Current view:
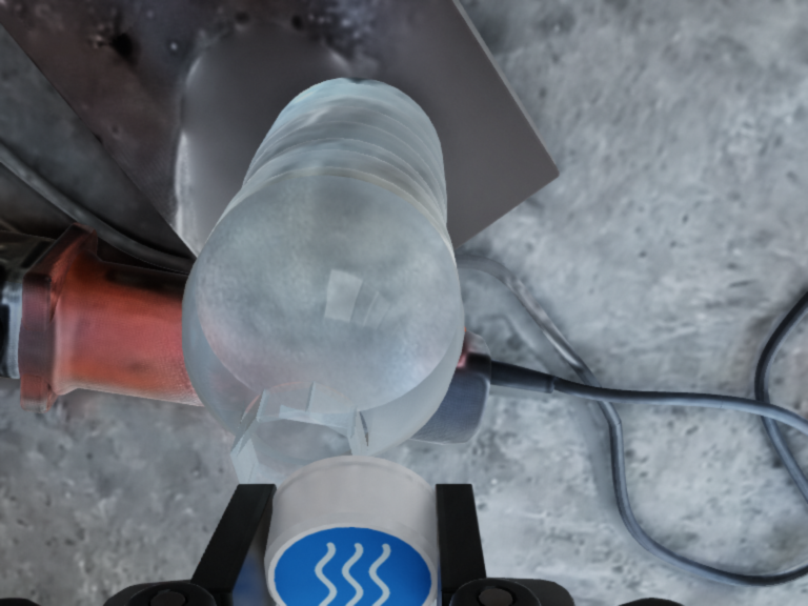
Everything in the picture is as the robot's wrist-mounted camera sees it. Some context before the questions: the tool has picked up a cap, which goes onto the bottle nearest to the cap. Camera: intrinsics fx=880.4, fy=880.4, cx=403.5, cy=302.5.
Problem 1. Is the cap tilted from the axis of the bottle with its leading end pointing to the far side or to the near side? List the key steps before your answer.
Leading end at [356, 519]
10 mm back along its center line: [353, 563]
If it were straight, that would be at [353, 557]
The difference has a component of 6.1 px to the far side
At about 4.53 px/mm, that's 6.1 / 4.53 = 1.3 mm
Its back end leans asin(1.3 / 10) = 7° that way, so its leading end points to the near side
So: Near side
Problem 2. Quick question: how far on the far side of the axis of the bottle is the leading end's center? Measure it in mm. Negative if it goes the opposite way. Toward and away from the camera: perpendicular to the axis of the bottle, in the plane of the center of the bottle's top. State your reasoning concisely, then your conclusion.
Leading end at [356, 519], bottle at [298, 465]
Gap along the axis ≈ 11.4 mm
Pushed straight on, it lands at [360, 481]
Its miss has a component of 7.7 px to the far side
Scale that way ≈ 4.25 px/mm
Offset = 7.7 / 4.25 = 1.8 mm
So: 1.8
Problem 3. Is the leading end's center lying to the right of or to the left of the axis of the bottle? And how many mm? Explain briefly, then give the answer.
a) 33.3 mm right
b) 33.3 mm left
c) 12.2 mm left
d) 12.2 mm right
Leading end at [356, 519], bottle at [298, 465]
Gap along the axis ≈ 11.4 mm
Pushed straight on, it lands at [360, 481]
Its miss has a component of 63.3 px right
Scale that way ≈ 5.19 px/mm
Offset = 63.3 / 5.19 = 12.2 mm
So: d
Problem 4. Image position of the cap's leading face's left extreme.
[269, 509]
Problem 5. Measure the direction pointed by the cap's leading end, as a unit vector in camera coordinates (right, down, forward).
[0.01, -0.54, 0.84]
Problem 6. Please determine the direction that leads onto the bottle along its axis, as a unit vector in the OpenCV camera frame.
[0.01, -0.43, 0.90]
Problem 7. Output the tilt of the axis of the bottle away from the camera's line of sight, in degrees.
36°
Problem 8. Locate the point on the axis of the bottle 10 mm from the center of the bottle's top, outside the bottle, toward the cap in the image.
[291, 498]
